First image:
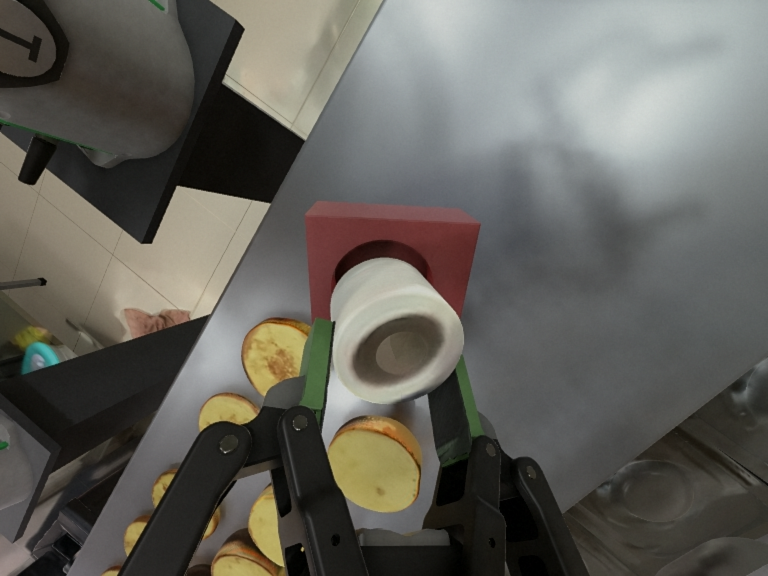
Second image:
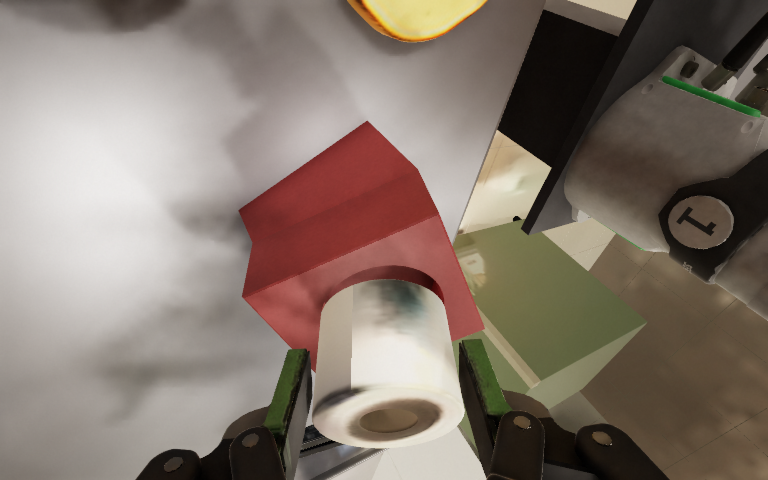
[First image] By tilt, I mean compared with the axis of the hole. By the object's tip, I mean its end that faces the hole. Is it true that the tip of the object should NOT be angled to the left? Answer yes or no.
yes
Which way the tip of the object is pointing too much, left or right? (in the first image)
It points too much to the left.
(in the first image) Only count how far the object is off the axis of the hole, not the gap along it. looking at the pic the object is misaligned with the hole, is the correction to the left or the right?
to the right
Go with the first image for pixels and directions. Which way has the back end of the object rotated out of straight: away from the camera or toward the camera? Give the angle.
Toward the camera, 3°
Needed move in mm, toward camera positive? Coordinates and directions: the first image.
6 mm
